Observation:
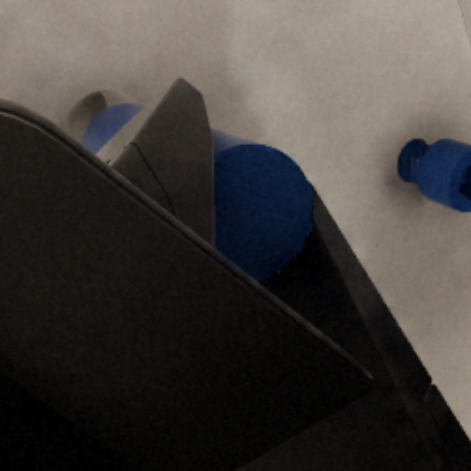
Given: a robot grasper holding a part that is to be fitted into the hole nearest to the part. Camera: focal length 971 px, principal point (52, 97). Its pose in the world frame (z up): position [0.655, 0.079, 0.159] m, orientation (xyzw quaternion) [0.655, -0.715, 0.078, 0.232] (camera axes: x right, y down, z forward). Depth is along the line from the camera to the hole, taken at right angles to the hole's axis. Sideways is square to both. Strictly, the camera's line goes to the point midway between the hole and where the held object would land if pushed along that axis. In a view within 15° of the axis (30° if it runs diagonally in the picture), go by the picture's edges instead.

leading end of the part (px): (126, 152)
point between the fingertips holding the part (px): (206, 148)
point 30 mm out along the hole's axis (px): (206, 188)
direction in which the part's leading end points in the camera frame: [-0.21, -0.09, 0.97]
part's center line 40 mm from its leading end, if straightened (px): (286, 228)
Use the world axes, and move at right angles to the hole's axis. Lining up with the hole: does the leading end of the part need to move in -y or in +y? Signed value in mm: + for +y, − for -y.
0.1
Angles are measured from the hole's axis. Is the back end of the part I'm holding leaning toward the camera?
Yes.
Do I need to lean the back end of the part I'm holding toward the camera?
No.
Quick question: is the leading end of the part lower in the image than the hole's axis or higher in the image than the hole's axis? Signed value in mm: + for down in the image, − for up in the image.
0.2
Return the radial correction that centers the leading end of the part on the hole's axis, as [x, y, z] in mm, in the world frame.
[0.3, 0.1, 0.0]
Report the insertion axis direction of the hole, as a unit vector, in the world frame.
[0.00, 0.00, -1.00]
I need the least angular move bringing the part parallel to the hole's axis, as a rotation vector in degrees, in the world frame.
[13, -8, 0]
